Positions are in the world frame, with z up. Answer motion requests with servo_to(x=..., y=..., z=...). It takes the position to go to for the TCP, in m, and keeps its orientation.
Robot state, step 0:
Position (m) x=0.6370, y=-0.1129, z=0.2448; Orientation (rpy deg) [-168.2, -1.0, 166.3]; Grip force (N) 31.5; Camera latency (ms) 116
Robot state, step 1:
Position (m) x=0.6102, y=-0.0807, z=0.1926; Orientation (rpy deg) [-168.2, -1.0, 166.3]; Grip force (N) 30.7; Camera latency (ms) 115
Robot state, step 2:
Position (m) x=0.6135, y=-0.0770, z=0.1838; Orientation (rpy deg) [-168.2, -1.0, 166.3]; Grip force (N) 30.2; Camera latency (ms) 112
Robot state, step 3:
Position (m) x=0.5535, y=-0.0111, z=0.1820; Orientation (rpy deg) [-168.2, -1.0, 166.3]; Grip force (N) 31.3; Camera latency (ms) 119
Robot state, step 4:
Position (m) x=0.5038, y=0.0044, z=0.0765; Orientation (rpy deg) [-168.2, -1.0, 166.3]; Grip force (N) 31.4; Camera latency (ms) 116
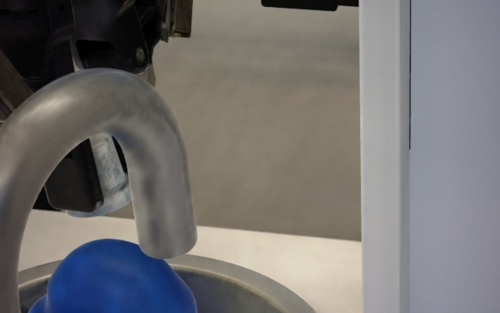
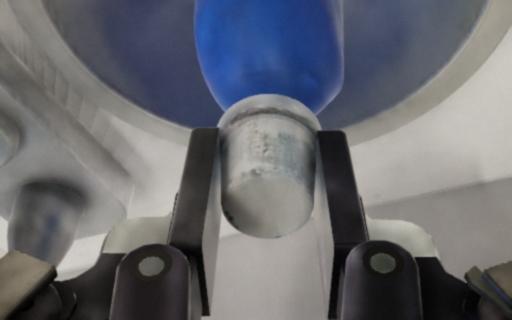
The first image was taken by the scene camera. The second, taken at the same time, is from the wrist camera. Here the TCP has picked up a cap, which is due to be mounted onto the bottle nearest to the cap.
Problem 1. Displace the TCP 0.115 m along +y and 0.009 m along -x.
servo_to(x=0.4948, y=0.1194, z=0.0765)

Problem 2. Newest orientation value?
[-168.2, -1.0, 166.3]
